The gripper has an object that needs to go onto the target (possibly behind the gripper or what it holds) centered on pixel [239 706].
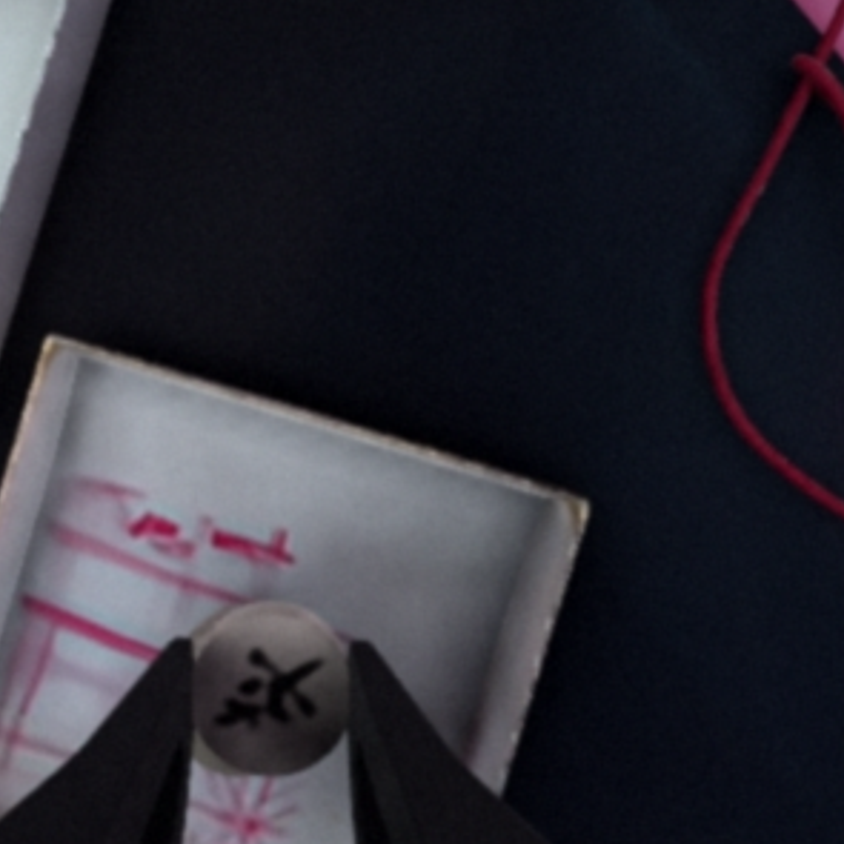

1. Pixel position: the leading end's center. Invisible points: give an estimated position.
(271, 675)

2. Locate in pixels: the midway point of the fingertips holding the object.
(271, 667)

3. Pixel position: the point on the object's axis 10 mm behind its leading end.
(271, 695)

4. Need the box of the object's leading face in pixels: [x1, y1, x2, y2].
[196, 599, 348, 750]

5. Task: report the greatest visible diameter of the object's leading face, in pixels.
153 px

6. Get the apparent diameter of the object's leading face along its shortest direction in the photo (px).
150 px

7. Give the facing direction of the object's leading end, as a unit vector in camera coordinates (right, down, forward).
[0.01, -0.02, 1.00]

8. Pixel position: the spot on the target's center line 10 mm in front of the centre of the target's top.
(235, 727)

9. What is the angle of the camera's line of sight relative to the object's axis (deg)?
18 deg

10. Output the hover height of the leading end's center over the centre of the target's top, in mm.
6.1 mm

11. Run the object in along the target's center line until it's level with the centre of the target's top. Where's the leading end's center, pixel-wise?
(272, 665)

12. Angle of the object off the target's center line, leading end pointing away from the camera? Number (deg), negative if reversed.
-1

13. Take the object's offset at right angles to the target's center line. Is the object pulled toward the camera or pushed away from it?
pulled

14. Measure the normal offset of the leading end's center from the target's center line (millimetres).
9.6 mm
